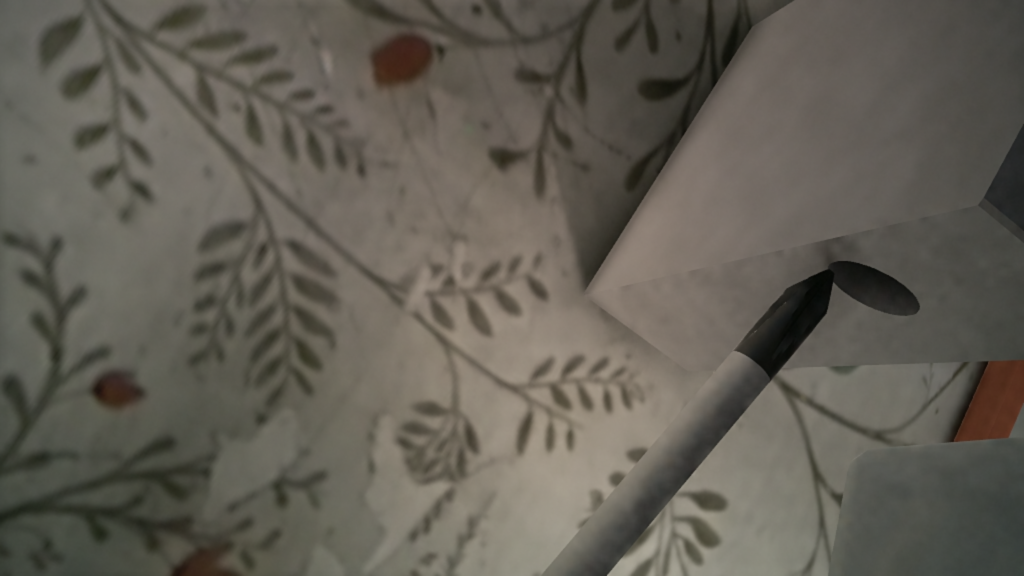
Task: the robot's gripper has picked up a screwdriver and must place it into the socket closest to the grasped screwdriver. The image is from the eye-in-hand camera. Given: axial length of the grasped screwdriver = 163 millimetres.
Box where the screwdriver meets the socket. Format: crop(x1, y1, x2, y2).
crop(654, 200, 1024, 570)
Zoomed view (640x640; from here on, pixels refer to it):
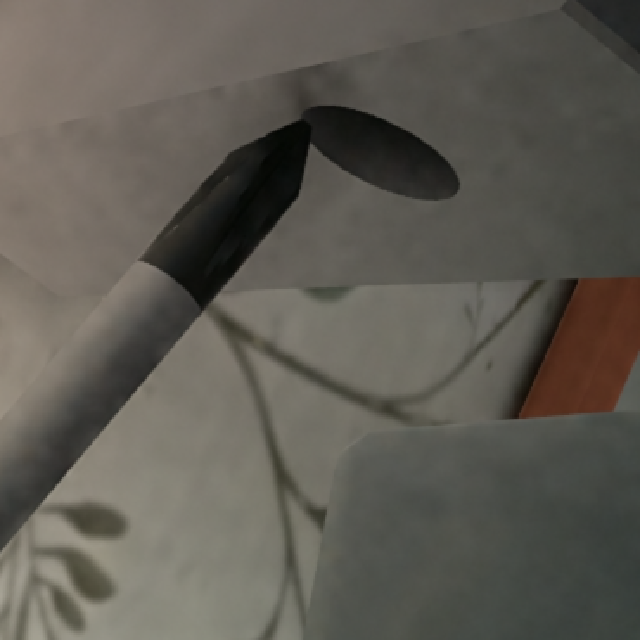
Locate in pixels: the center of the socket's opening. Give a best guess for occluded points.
(378, 153)
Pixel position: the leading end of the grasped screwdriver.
(305, 124)
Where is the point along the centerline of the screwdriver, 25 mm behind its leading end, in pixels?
(65, 408)
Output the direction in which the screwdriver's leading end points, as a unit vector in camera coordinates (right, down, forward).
[0.66, -0.72, 0.19]
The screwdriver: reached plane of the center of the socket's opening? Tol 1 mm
yes
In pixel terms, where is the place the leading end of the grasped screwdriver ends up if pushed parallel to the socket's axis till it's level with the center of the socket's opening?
(306, 123)
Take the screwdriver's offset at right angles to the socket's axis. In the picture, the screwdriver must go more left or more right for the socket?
More right
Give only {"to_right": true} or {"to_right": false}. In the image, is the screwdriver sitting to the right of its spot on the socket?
{"to_right": false}
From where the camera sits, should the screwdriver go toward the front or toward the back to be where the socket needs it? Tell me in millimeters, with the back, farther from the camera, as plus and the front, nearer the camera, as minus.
-1.0 mm
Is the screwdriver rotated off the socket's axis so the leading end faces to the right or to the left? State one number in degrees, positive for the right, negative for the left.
10
